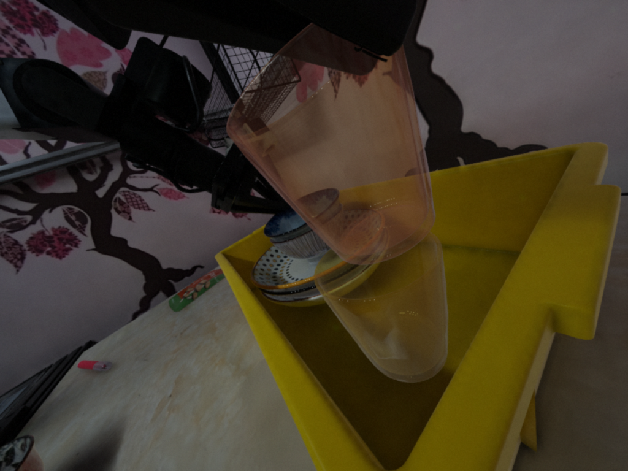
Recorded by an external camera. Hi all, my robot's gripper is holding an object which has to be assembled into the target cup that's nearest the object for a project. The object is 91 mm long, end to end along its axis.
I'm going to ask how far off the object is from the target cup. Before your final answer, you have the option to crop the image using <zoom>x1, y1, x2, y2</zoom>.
<zoom>250, 40, 590, 380</zoom>
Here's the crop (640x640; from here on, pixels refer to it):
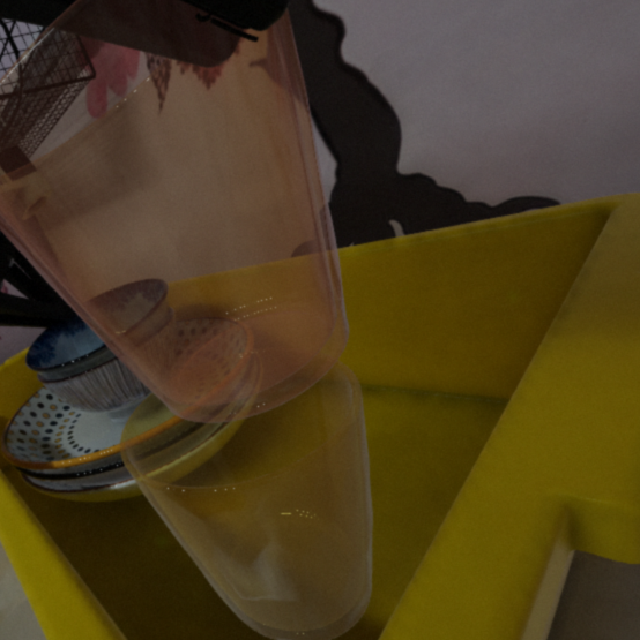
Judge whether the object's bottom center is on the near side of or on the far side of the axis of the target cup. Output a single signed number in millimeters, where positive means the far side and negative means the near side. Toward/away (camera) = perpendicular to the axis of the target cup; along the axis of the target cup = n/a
-1
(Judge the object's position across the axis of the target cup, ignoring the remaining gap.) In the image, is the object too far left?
No
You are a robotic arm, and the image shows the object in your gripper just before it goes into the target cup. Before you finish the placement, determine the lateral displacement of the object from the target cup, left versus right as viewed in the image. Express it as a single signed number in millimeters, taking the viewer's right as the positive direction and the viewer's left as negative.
+12 mm
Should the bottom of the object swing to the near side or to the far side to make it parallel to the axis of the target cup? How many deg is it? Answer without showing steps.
Near side, 4.4 degrees
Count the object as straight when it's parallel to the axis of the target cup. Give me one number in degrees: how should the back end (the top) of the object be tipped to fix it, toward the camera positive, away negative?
-4.4°
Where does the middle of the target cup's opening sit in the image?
[224, 404]
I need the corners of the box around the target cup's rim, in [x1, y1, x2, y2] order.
[124, 350, 352, 485]
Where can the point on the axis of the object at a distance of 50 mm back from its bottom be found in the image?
[174, 226]
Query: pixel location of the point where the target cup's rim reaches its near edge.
[245, 480]
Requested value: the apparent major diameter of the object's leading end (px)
198 px
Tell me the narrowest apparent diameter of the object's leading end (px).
96 px
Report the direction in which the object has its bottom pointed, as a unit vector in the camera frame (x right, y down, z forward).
[0.54, 0.76, 0.35]
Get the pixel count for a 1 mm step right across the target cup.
2.8
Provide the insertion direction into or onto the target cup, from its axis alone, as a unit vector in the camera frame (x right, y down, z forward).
[0.41, 0.85, 0.33]
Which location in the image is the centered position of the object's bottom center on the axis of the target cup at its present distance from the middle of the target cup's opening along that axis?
[210, 370]
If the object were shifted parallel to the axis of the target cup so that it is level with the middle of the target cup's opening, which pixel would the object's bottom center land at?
[258, 395]
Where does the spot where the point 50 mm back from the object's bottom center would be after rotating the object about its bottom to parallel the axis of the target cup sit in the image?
[195, 214]
